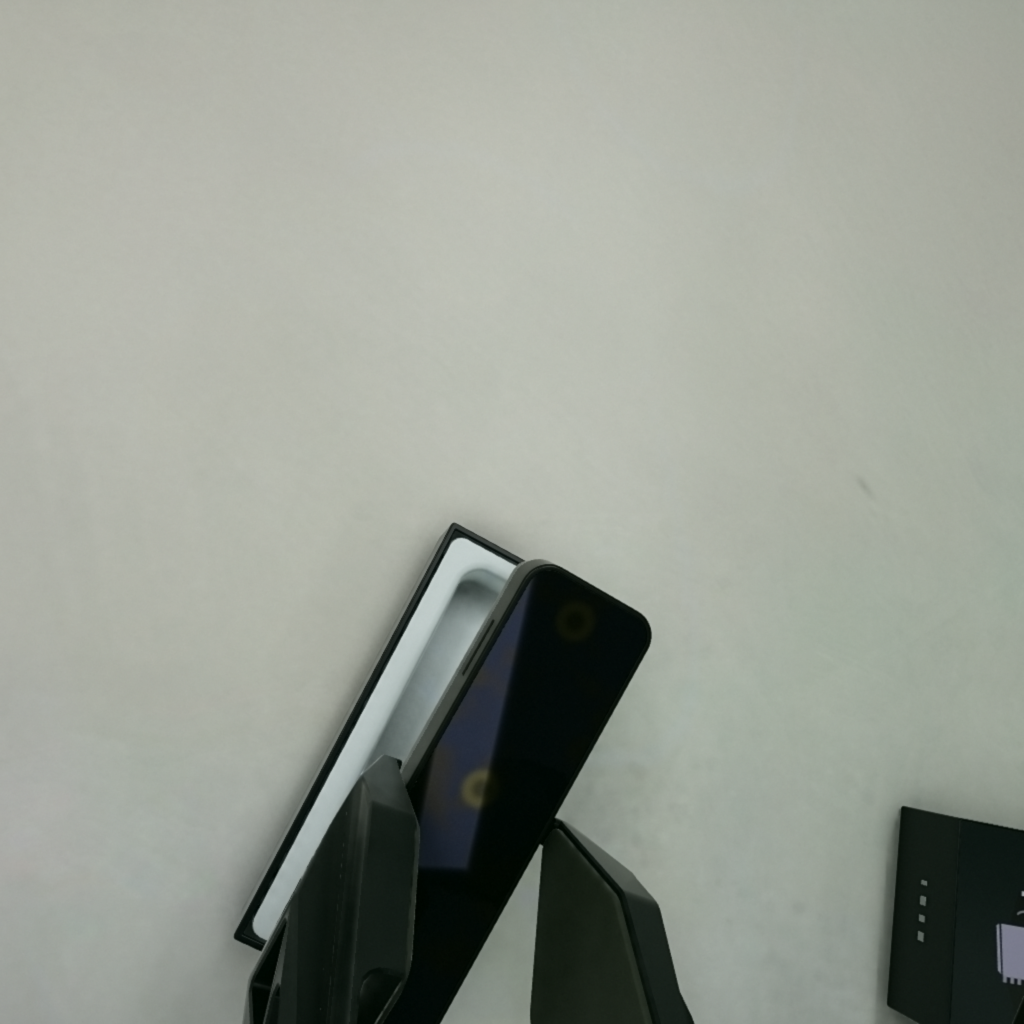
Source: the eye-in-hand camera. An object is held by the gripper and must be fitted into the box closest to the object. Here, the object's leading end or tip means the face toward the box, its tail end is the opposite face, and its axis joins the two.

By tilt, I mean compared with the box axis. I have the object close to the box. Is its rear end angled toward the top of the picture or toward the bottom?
Bottom
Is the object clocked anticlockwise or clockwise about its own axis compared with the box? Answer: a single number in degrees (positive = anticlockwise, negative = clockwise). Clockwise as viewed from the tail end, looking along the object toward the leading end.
-0.4
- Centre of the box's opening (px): (439, 758)
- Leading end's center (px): (465, 774)
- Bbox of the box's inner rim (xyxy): [284, 562, 571, 976]
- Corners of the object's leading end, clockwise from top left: (520, 552), (625, 612), (411, 995), (296, 947)
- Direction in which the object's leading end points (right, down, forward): [-0.21, -0.06, 0.98]
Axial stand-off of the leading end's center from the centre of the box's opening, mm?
Unclear when looking along the axis: roughly 17 to 38 mm. A look from the side would help.
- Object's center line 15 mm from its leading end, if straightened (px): (481, 783)
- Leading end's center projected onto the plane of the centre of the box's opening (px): (440, 758)
